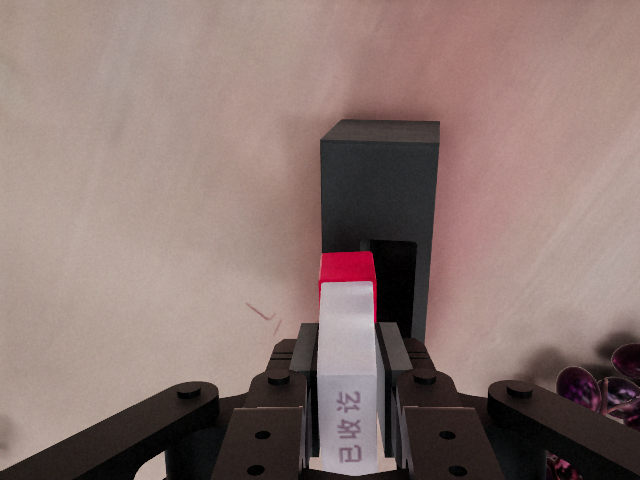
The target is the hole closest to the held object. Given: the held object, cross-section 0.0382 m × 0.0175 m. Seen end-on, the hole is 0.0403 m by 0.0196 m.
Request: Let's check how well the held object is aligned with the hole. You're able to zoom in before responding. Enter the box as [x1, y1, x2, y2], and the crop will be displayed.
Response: [170, 150, 500, 480]
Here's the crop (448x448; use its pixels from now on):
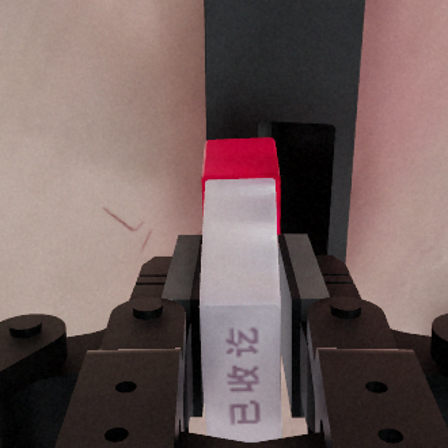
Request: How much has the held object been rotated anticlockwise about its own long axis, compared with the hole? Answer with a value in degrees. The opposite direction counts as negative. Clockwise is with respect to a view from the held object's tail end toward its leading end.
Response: 2
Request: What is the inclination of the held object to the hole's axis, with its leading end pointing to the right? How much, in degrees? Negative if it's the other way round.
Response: -9
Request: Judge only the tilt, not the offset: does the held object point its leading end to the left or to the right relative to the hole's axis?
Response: left
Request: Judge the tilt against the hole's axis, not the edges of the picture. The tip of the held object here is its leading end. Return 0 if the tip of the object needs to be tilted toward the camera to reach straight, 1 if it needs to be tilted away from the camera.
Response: 0
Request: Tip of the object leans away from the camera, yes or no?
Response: Yes
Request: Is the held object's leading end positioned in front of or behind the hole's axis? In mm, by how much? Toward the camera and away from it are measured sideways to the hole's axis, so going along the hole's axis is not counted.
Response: 3 mm behind
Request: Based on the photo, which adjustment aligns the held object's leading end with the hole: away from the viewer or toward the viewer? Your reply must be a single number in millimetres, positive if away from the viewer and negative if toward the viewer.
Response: -3
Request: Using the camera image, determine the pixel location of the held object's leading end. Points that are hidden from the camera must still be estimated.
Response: [241, 205]
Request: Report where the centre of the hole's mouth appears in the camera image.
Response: [293, 192]
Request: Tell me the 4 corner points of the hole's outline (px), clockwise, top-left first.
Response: [258, 119], [335, 125], [327, 260], [256, 252]
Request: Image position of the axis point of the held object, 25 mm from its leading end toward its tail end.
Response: [242, 258]
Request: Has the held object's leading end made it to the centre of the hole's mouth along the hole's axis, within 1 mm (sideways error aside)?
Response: no
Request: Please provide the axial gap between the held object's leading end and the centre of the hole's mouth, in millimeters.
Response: 9
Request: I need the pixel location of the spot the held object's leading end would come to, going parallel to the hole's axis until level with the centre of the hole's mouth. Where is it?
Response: [246, 189]
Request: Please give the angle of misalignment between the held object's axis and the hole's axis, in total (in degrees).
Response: 10
